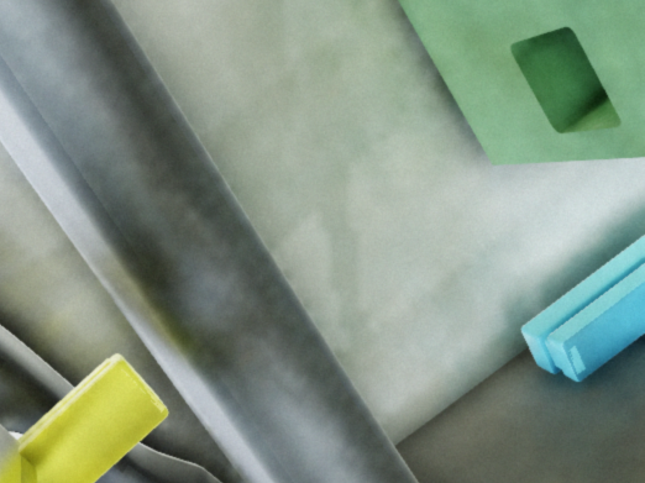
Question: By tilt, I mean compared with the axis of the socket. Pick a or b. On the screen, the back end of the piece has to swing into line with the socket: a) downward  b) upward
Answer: b

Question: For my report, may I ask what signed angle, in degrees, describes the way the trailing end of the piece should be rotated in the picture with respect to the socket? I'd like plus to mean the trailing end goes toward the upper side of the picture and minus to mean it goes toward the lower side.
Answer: +6.9°

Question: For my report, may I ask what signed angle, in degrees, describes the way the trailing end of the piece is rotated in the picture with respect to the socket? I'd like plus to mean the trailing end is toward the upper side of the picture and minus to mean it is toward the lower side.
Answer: -6.9°
